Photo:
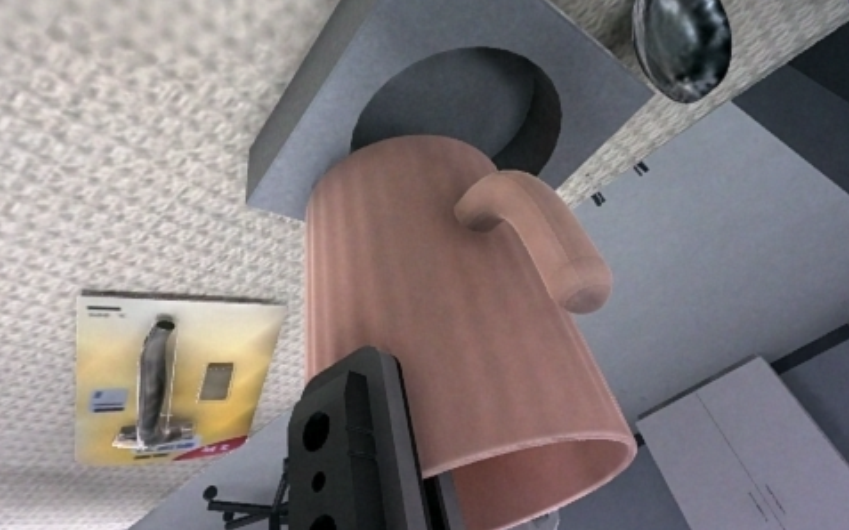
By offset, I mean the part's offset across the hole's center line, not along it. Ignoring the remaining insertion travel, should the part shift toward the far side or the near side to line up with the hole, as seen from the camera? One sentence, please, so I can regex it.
It should shift toward the near side.

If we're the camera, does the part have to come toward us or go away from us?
toward us

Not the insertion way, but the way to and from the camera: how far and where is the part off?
19.9 mm too far from the camera

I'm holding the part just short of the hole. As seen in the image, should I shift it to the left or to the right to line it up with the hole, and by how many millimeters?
To the right, 25.7 mm

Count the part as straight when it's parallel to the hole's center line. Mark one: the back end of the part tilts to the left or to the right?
left

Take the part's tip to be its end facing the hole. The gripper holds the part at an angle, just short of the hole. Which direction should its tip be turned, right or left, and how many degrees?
Left, 2 degrees

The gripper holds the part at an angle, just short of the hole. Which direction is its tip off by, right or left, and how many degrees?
Right, 2 degrees
